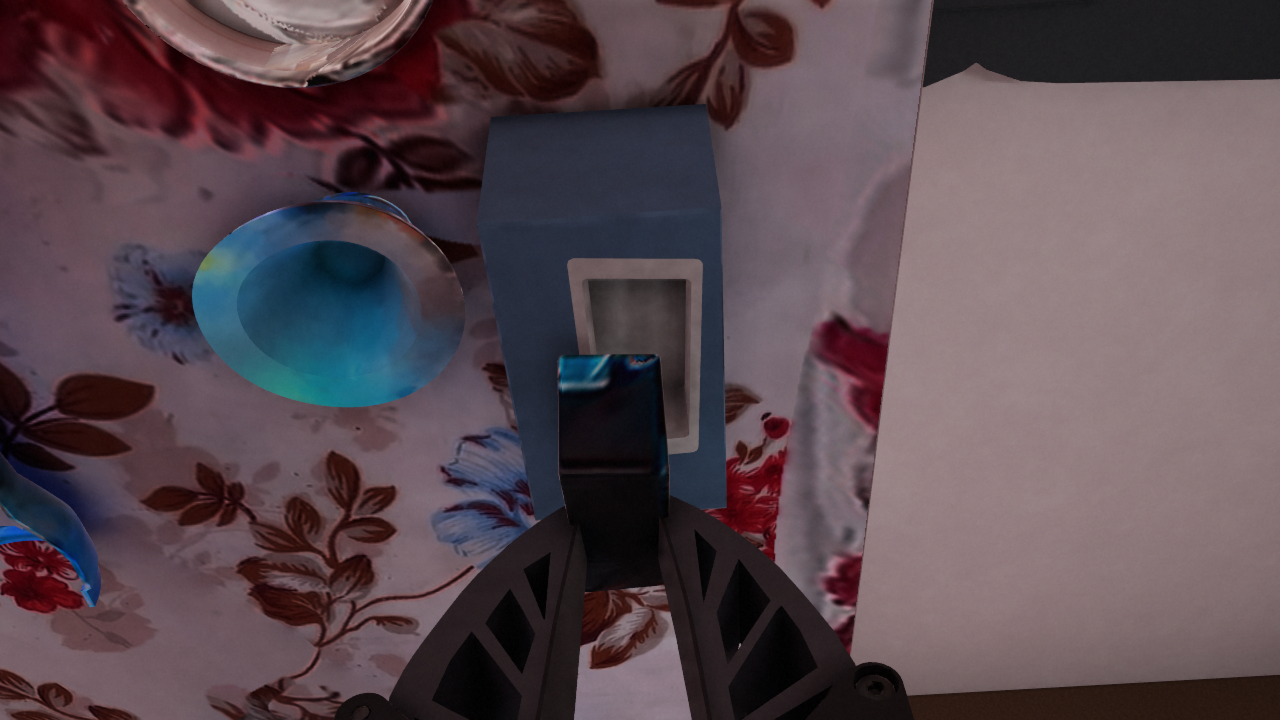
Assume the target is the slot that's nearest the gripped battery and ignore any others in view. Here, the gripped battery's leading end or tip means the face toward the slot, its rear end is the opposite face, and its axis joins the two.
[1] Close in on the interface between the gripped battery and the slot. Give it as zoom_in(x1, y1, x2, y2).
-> zoom_in(460, 220, 830, 590)
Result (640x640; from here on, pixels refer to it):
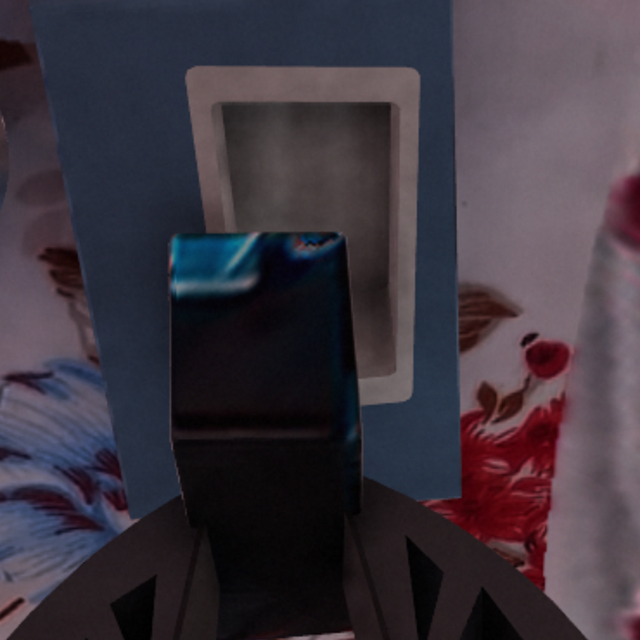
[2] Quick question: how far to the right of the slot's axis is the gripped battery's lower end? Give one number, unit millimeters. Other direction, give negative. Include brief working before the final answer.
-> Leading end at (271, 343), slot at (317, 249)
Gap along the axis ≈ 13.2 mm
Pushed straight in, it lands at (270, 264)
Its miss has a component of 47.9 px to the left
Scale that way ≈ 8.54 px/mm
Offset = 47.9 / 8.54 = 5.6 mm
Answer: -5.6
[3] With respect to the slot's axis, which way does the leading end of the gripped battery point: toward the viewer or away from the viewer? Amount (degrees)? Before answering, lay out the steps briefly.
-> Leading end at (271, 343)
20 mm back along its center line: (278, 497)
If it were straight, that would be at (274, 479)
The difference has a component of 20.5 px away from the viewer
At about 6.22 px/mm, that's 20.5 / 6.22 = 3.3 mm
Its rear end leans asin(3.3 / 20) = 9° that way, so its leading end points toward the viewer
Answer: toward, 9 degrees
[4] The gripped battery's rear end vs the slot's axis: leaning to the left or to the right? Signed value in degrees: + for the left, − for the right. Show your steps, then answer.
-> Leading end at (271, 343)
20 mm back along its center line: (278, 497)
If it were straight, that would be at (274, 479)
The difference has a component of 2.8 px to the right
At about 9.49 px/mm, that's 2.8 / 9.49 = 0.3 mm
Its rear end leans asin(0.3 / 20) = 1° that way, so its leading end points to the left
Answer: -1
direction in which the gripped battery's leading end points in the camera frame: [-0.05, -0.78, 0.62]
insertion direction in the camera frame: [-0.03, -0.67, 0.74]
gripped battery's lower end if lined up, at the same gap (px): (321, 329)
